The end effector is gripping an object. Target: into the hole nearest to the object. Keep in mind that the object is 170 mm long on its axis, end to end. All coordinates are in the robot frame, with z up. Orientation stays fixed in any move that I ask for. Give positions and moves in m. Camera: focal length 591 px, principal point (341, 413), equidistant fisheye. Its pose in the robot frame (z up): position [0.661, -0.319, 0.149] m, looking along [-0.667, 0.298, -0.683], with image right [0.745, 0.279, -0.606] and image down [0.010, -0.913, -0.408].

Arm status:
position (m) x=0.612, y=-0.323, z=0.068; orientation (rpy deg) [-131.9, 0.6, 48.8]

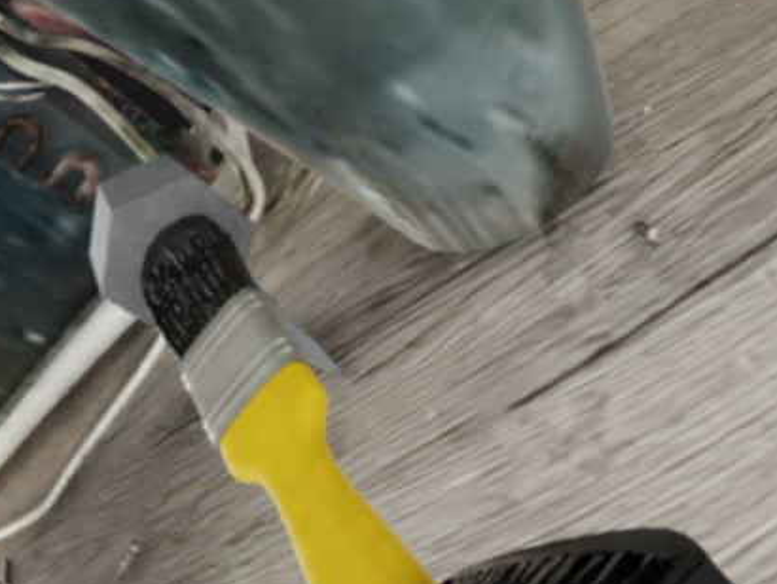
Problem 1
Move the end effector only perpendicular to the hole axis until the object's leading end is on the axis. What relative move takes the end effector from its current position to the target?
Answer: x=-0.001, y=-0.001, z=-0.004
